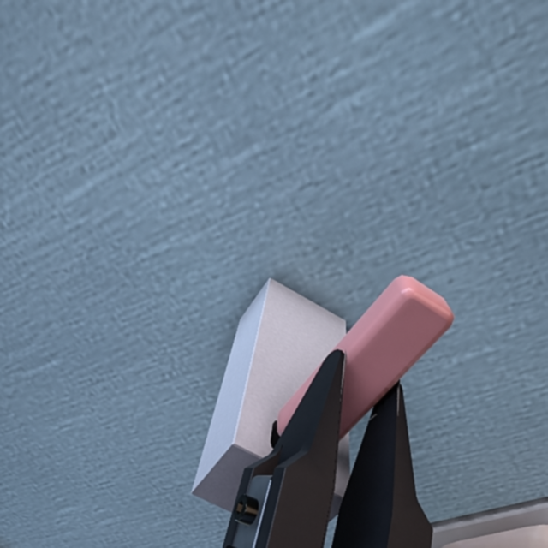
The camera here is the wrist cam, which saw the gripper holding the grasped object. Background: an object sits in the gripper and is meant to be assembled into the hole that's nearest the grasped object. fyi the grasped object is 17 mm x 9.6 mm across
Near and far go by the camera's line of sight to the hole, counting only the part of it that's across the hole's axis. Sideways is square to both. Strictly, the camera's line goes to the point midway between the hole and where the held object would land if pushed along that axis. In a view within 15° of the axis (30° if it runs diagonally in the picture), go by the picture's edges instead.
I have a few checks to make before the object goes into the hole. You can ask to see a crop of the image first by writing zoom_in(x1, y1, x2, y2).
zoom_in(230, 260, 450, 480)
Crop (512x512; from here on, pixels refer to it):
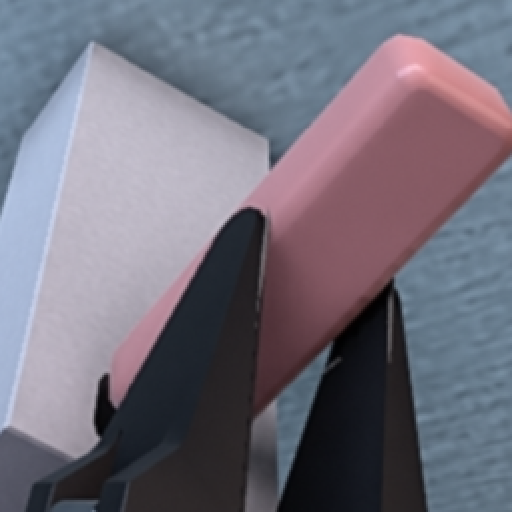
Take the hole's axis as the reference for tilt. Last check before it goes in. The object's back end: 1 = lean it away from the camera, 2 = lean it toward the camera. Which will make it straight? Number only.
2
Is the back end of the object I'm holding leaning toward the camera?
No.
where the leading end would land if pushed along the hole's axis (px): (148, 422)
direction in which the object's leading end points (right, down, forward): [-0.56, 0.74, 0.36]
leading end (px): (154, 415)
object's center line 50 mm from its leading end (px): (420, 126)
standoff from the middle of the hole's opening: 2 mm
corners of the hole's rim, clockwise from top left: (100, 366), (223, 429), (222, 502), (90, 437)
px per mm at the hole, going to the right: 8.3
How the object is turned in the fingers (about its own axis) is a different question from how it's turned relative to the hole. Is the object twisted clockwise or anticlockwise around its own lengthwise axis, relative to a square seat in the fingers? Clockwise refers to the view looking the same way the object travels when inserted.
clockwise
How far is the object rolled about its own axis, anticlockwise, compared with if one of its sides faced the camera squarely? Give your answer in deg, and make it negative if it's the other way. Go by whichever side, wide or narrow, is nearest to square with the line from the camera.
+30
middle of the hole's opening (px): (160, 433)
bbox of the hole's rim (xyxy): [90, 366, 223, 502]
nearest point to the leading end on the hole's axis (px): (167, 425)
